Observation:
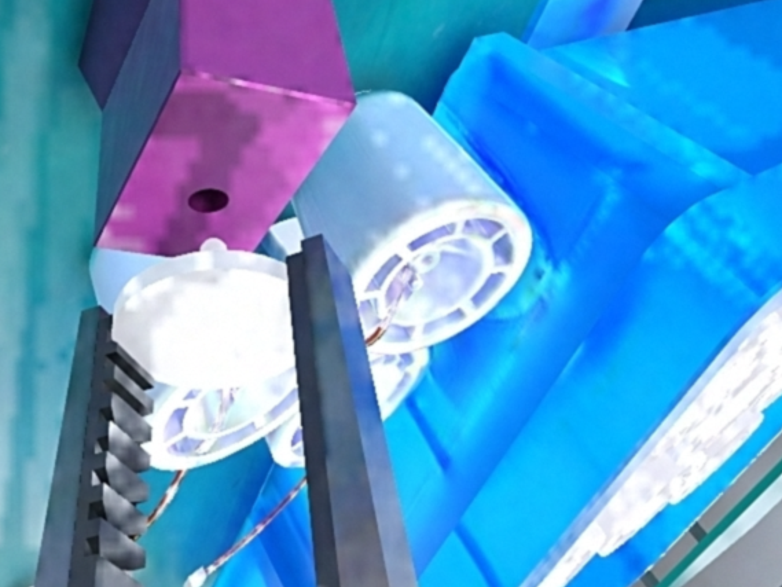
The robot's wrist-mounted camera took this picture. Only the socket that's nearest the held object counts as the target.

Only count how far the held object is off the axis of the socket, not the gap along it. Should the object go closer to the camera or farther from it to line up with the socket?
Farther
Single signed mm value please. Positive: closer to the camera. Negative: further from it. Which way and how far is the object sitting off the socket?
1.9
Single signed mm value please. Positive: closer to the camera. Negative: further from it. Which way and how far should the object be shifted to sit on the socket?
-1.9
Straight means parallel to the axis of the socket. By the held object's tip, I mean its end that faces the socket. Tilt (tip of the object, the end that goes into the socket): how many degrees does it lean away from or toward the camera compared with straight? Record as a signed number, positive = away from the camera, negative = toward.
5.8°
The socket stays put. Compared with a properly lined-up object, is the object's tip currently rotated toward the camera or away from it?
The tip is rotated 5.8° away from the camera.
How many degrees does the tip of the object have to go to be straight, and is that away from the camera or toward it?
5.8°, toward the camera
